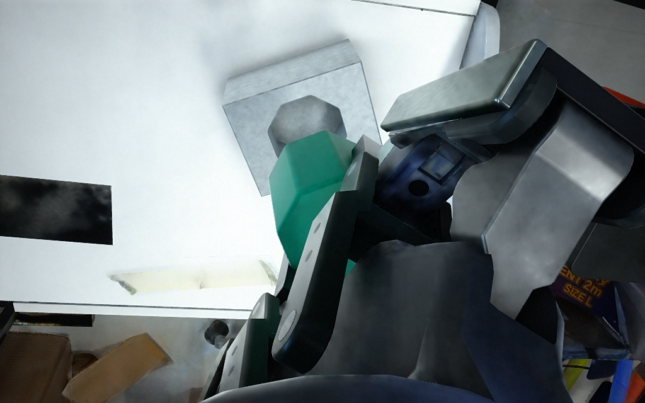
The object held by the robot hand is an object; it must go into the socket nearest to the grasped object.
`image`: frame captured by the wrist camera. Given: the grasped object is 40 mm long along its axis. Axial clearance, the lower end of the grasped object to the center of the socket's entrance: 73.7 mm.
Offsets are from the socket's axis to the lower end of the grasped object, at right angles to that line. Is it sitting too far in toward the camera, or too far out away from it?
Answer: Too far in toward the camera
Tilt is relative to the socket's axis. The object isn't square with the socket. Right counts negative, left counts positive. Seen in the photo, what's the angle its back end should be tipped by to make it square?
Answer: 4°
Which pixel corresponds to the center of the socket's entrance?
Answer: (308, 133)
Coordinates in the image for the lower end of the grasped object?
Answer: (320, 178)
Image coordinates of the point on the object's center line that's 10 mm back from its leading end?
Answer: (324, 190)
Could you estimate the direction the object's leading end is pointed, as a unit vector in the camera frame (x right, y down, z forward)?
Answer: [-0.17, -0.48, 0.86]
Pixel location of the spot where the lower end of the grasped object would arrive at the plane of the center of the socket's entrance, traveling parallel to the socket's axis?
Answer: (307, 110)
